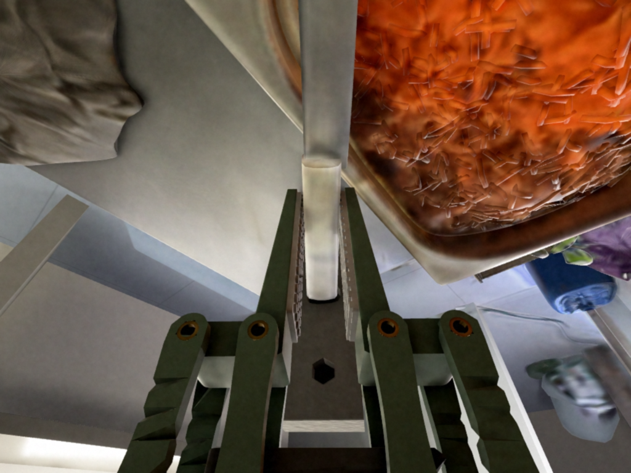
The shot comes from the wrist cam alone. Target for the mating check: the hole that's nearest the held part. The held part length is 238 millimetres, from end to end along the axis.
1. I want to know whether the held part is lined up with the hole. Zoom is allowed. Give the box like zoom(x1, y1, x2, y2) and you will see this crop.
zoom(260, 210, 410, 360)
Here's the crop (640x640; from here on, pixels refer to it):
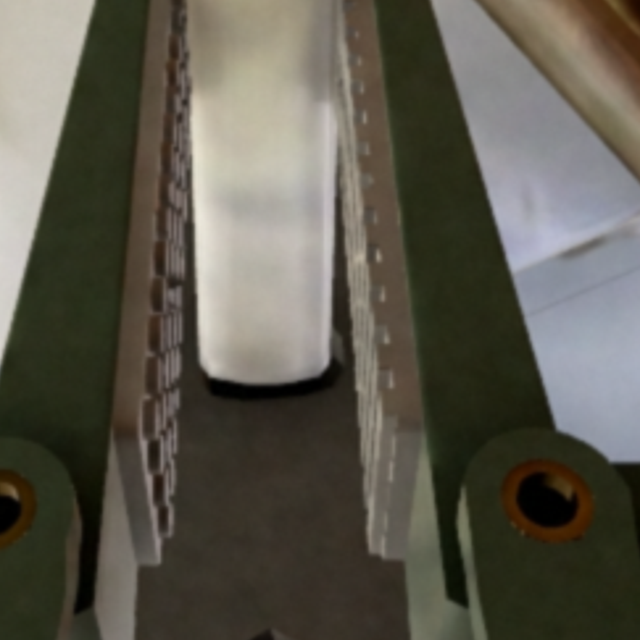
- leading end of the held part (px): (264, 364)
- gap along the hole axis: 10.7 mm
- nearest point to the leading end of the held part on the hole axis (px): (264, 325)
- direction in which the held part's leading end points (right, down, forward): [0.02, 0.64, 0.77]
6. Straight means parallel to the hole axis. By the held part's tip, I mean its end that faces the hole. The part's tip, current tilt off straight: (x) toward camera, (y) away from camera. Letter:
y
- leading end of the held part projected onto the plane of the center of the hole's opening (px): (271, 397)
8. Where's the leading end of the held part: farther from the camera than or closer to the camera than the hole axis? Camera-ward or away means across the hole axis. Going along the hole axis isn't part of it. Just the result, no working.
closer
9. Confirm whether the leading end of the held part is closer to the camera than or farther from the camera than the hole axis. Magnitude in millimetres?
7.9 mm closer
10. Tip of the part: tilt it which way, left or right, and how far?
6° to the right
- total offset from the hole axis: 8.0 mm
